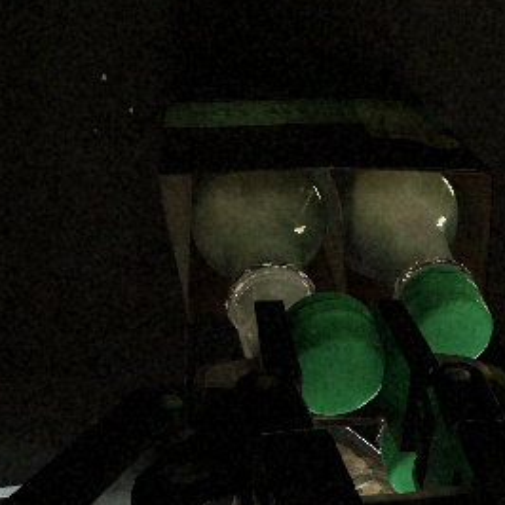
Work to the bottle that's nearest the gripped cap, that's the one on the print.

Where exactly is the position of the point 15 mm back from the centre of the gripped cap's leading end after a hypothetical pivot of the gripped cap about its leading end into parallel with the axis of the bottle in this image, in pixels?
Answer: (333, 369)

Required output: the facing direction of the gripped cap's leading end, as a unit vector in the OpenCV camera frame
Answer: [-0.02, -0.50, 0.87]

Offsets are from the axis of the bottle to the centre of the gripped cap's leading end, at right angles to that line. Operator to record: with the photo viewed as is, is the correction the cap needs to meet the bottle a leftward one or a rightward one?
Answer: Leftward

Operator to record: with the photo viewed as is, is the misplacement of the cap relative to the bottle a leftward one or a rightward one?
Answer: Rightward

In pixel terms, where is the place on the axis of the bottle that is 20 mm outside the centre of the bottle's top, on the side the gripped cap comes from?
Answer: (284, 386)

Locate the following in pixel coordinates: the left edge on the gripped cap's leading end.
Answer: (276, 342)

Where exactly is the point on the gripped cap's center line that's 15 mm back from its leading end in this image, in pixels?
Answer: (333, 369)

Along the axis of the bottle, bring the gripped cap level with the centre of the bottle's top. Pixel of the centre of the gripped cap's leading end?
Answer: (319, 309)

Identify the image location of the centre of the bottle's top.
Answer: (276, 338)

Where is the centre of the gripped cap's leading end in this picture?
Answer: (324, 332)

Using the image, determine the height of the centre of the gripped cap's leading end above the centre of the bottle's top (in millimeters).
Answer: 10.2 mm

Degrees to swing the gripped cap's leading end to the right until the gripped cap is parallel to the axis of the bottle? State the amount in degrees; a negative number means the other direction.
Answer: 0

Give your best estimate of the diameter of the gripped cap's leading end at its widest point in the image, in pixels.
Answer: 98 px

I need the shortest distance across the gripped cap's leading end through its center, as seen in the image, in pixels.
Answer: 77 px

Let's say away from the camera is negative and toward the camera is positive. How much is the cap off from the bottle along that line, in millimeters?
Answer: +6.7 mm

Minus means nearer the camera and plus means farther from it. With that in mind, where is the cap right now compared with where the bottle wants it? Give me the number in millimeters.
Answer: -6.7 mm

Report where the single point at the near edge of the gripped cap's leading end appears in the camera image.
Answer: (317, 292)

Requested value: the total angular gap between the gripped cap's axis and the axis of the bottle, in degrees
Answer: 0°
